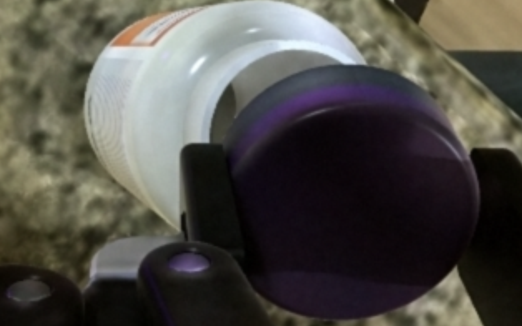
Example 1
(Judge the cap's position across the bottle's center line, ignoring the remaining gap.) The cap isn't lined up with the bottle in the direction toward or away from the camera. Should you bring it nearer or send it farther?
Nearer
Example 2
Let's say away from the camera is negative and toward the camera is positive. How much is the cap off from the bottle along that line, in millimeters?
-3.4 mm
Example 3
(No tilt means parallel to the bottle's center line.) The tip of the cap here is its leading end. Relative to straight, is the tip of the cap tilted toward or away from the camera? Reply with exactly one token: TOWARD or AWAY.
AWAY
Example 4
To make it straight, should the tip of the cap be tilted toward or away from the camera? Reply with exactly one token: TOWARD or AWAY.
TOWARD
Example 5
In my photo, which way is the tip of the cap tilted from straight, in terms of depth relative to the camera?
Away from the camera
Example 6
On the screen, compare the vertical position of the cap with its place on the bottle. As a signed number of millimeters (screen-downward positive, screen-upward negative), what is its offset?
+3.7 mm
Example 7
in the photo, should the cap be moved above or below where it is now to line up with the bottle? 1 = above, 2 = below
1
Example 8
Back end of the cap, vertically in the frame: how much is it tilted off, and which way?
25°, down
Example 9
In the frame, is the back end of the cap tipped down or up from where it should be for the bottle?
down
